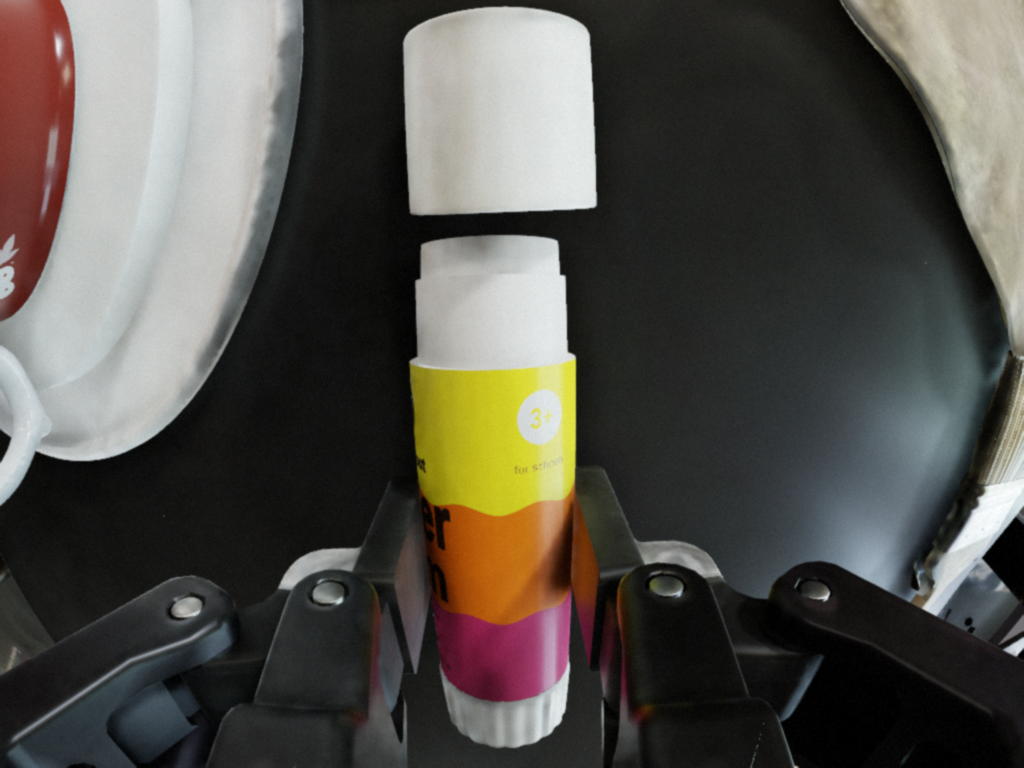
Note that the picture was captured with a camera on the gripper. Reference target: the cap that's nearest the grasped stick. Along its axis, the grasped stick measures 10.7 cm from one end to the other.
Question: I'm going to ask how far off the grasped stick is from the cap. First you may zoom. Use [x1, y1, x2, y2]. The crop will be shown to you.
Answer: [230, 130, 790, 690]
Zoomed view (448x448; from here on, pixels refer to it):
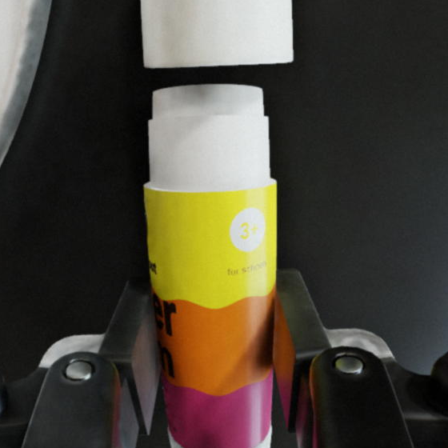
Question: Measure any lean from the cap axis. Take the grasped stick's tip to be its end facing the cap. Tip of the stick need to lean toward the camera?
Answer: Yes
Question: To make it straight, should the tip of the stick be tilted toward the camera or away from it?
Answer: The tip should be tilted 13° toward the camera.
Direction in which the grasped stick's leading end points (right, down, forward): [-0.02, -0.98, -0.19]
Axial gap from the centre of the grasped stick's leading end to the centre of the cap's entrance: 0.0060 m
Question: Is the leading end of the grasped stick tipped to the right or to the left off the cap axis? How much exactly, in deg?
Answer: 1° right
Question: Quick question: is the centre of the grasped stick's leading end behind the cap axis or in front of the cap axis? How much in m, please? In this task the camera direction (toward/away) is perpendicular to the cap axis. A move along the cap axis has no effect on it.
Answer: Unclear from this view: somewhere between 0.0100 m in front and 0.0100 m behind. A closer look or another angle would help.
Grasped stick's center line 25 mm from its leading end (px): (210, 201)
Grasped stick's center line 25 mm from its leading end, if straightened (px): (212, 194)
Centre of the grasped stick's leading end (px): (207, 89)
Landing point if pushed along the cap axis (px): (206, 61)
